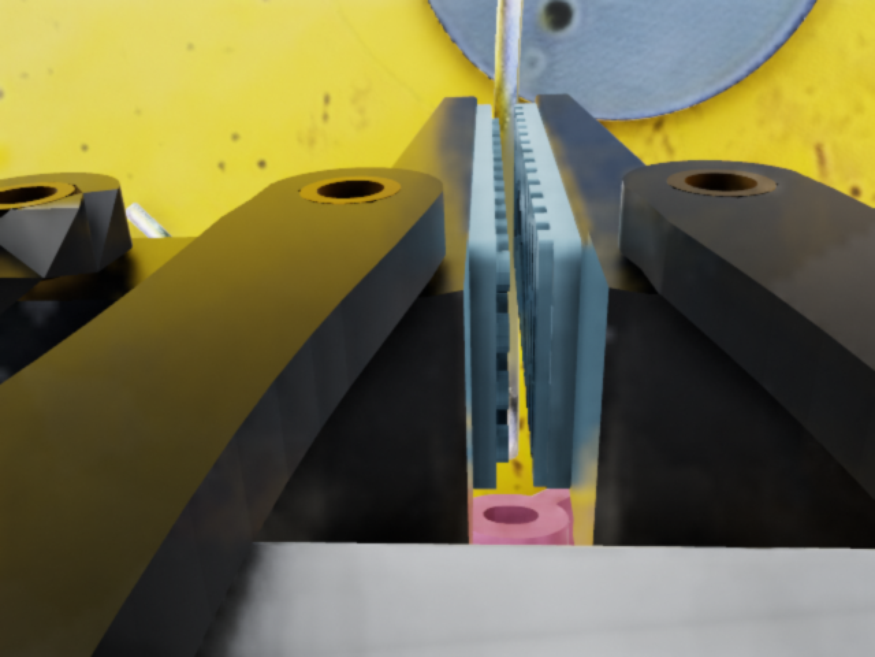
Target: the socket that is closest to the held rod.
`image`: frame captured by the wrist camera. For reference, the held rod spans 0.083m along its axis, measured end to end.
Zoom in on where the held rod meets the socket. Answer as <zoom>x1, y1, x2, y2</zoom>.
<zoom>340, 230, 660, 550</zoom>
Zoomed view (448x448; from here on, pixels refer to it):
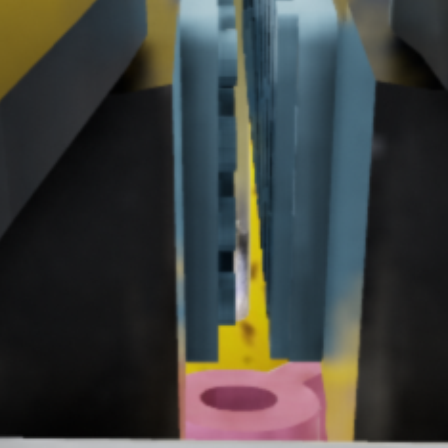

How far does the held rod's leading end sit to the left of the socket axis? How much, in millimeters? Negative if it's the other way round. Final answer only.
0.7

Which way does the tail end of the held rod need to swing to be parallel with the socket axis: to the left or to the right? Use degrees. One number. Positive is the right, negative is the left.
0

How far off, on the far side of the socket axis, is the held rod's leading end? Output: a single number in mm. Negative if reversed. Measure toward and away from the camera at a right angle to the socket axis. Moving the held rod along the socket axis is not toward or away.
3.8

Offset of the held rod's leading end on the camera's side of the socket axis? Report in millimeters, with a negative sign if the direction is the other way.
-3.8

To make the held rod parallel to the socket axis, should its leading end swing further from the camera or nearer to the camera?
nearer

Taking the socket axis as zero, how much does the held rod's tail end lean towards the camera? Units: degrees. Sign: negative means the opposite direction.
16

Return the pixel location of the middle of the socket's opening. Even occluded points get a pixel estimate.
(238, 398)

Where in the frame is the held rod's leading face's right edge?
(249, 315)

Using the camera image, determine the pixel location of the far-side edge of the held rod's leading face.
(235, 307)

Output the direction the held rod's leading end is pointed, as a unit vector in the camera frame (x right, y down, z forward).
[0.02, 0.91, 0.42]

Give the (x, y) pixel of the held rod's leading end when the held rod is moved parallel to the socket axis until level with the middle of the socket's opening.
(233, 385)
